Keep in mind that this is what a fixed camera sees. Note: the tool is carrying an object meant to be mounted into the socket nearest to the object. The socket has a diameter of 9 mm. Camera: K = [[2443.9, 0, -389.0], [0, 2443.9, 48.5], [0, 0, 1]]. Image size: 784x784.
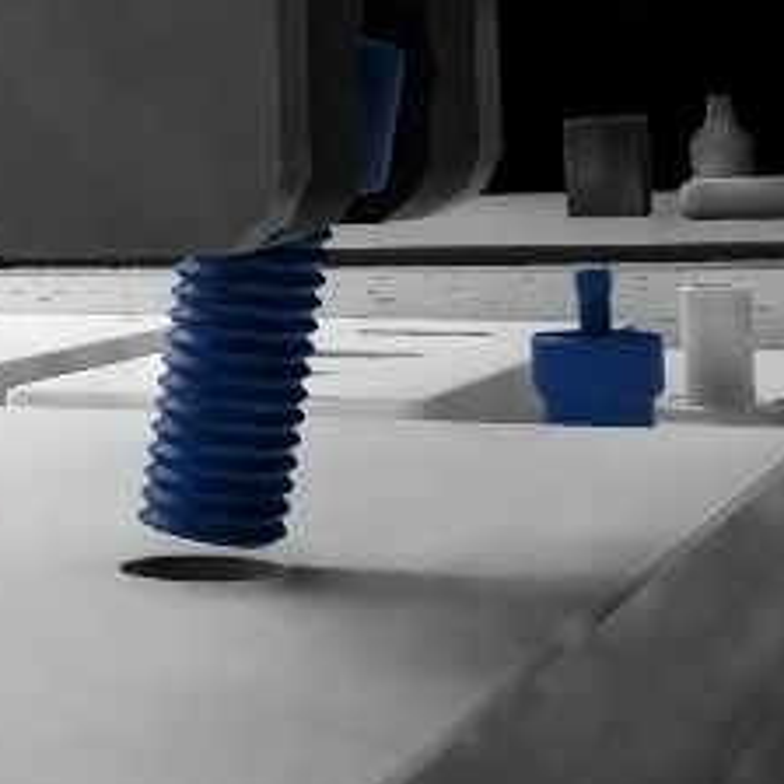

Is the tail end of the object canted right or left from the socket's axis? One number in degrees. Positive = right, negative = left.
11

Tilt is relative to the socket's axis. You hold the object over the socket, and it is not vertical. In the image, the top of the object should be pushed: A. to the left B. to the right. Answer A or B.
A

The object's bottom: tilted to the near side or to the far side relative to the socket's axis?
far side

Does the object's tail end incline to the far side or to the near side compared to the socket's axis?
near side
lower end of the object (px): (210, 529)
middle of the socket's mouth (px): (203, 566)
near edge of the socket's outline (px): (203, 580)
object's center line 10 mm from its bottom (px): (236, 355)
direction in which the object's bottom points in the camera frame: [-0.13, 0.99, 0.07]
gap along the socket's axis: 2.1 mm
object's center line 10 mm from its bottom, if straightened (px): (203, 351)
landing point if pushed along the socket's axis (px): (211, 566)
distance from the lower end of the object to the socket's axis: 0.5 mm
